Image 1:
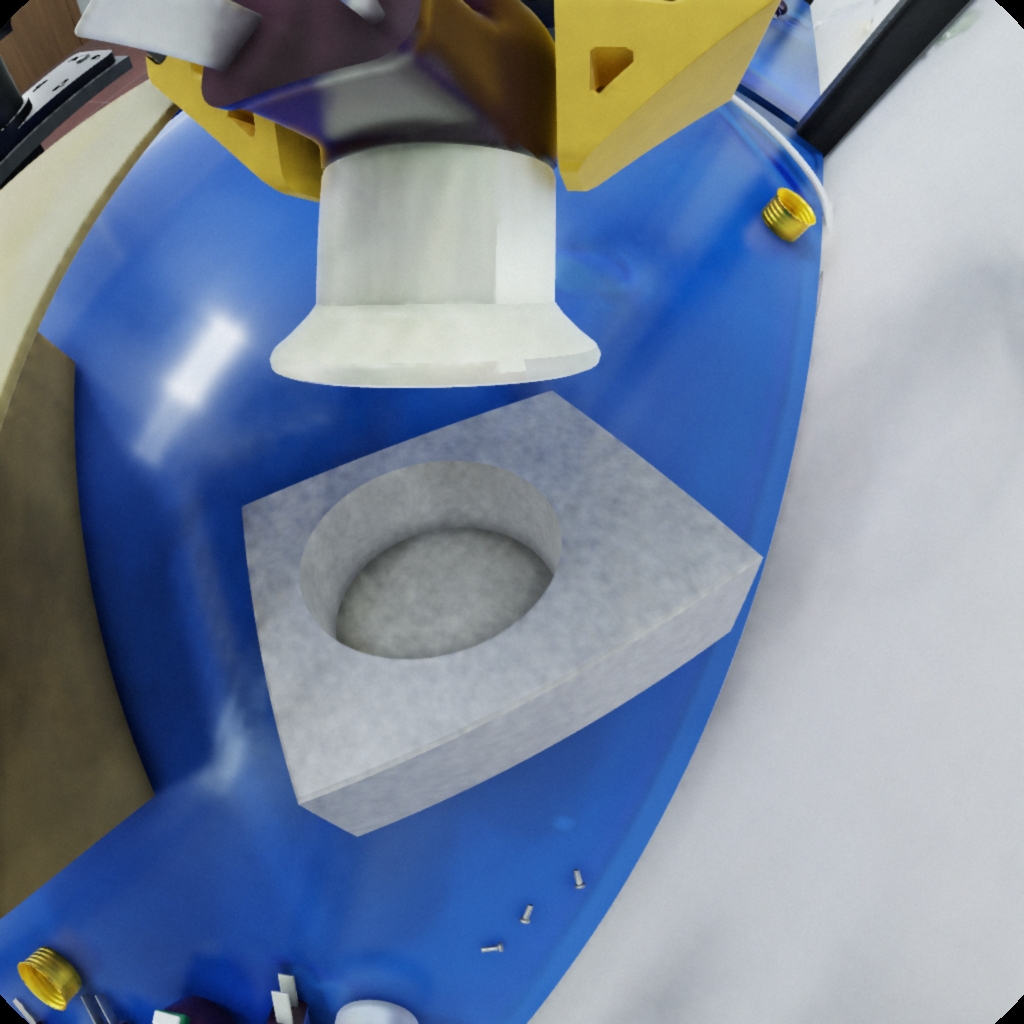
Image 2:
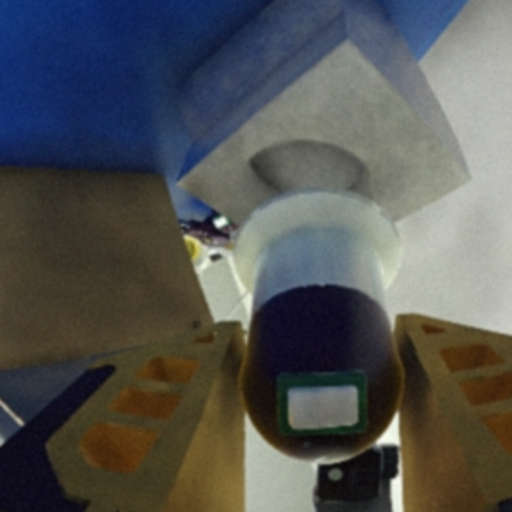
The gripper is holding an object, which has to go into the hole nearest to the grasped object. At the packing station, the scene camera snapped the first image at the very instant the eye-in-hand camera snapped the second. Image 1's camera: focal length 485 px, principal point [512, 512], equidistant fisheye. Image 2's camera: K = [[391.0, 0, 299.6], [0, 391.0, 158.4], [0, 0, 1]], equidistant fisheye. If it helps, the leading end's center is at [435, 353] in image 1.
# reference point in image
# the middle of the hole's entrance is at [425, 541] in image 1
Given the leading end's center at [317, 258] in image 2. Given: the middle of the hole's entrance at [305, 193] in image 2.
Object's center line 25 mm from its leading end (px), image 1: [438, 189]
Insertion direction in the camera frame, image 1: [0.08, 0.74, 0.67]
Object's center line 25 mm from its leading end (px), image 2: [319, 323]
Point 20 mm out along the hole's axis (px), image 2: [302, 237]
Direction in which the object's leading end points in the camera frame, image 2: [0.01, -0.43, 0.90]
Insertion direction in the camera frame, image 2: [0.06, -0.66, 0.75]
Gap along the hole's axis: 33.5 mm
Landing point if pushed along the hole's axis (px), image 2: [320, 177]
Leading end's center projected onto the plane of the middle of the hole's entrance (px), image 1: [464, 516]
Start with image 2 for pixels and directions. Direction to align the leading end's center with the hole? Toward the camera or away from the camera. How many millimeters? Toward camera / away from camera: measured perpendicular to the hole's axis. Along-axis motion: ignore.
8.1 mm away
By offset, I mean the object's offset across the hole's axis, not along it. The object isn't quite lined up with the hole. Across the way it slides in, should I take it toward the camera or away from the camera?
away
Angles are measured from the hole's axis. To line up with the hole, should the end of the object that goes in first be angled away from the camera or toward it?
toward
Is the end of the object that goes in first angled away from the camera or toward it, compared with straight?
away
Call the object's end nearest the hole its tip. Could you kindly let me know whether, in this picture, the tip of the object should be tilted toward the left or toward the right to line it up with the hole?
The tip should be tilted toward the right.
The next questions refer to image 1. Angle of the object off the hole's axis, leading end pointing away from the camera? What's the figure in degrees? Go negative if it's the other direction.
-13
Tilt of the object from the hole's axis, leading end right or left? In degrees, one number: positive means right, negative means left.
-10
